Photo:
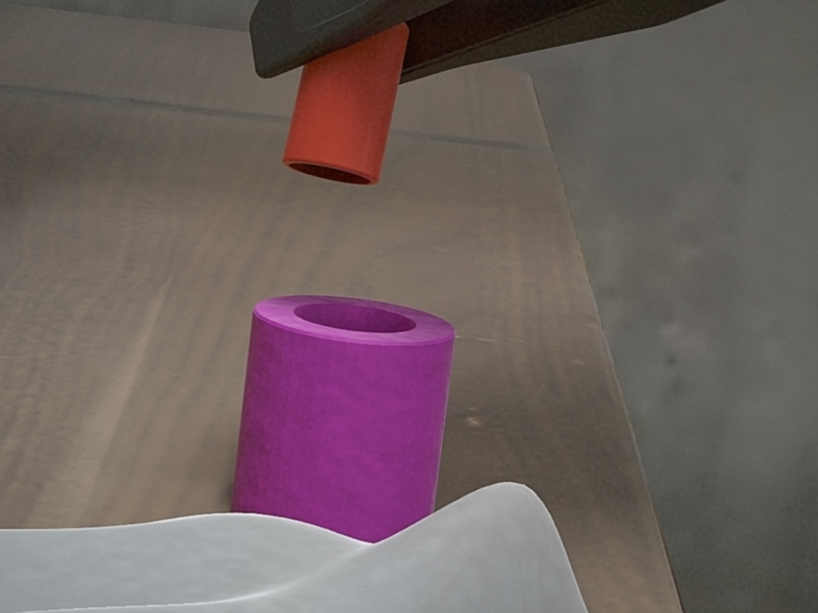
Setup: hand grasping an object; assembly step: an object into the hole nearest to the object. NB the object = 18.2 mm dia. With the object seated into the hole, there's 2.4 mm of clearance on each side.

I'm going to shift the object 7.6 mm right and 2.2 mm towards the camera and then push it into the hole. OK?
No. Swing the object's tail end 5° left and 17° towards the camera, pivoting on its bottom. Then make that move, and slide it straight in.

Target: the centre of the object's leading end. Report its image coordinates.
(330, 173)

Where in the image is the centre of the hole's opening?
(354, 318)

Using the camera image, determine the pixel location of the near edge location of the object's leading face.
(331, 167)

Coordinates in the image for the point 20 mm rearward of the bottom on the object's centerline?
(352, 68)

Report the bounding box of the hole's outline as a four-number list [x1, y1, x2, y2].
[293, 303, 416, 332]

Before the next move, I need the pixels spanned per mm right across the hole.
5.4

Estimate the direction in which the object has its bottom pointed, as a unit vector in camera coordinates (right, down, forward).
[-0.21, 0.97, -0.11]

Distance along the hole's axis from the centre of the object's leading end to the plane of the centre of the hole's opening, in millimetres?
25.8 mm

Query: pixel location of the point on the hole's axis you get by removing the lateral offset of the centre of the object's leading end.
(371, 180)

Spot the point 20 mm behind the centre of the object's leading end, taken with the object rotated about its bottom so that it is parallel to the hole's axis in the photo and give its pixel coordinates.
(342, 65)

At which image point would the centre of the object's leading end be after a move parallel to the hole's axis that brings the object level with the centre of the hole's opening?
(314, 310)
